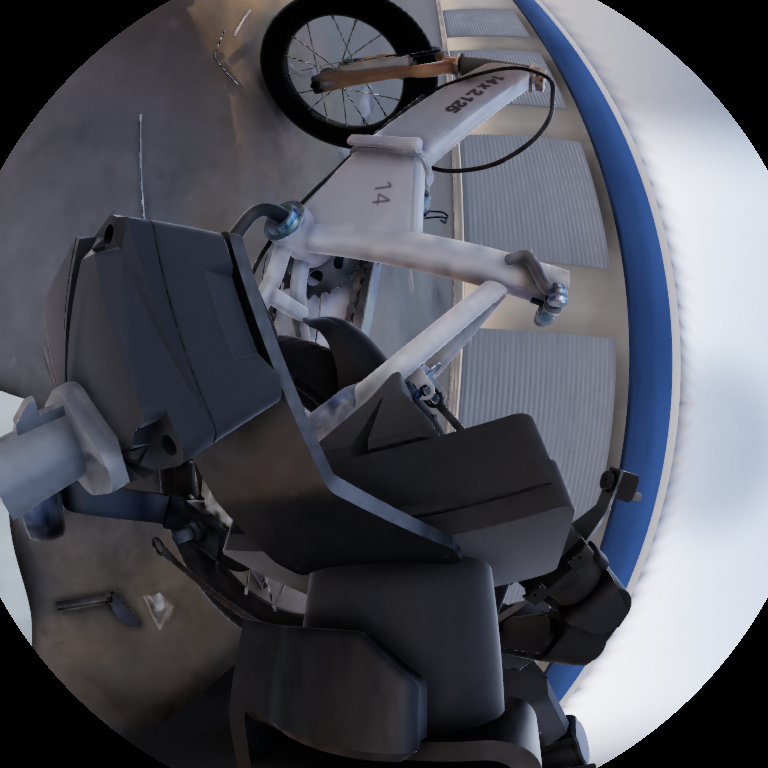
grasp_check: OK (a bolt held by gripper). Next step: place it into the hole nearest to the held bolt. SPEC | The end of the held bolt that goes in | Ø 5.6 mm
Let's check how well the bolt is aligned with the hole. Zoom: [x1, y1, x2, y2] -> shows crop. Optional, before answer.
[380, 340, 480, 440]
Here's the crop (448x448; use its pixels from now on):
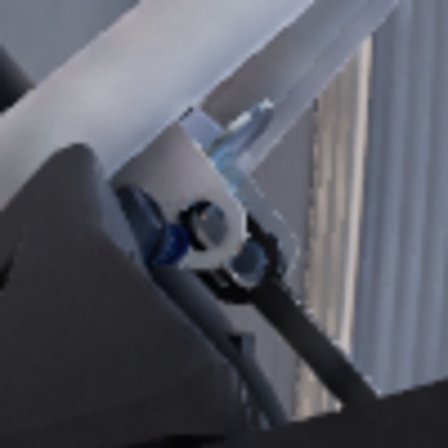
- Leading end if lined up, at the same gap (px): [198, 224]
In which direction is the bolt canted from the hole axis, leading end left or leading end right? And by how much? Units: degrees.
Right, 10 deg
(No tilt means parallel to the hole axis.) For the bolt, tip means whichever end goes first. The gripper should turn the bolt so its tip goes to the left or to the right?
So the tip goes to the left.
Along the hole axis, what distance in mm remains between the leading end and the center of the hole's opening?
Unclear from nearly end-on: roughly 0 to 6 mm. A look from the side would help.
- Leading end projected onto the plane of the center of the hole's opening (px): [173, 244]
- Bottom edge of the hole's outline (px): [201, 252]
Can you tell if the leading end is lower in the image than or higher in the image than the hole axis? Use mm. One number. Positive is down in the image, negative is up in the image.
+3
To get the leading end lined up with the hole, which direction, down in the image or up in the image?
Up
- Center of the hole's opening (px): [201, 226]
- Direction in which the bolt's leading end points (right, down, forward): [0.45, 0.12, 0.89]
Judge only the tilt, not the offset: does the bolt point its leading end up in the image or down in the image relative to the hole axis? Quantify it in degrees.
Down, 3 deg
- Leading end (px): [169, 243]
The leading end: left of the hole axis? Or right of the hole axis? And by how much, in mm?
Left, 4 mm
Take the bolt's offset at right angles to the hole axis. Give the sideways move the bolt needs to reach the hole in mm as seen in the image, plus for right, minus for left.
+4 mm
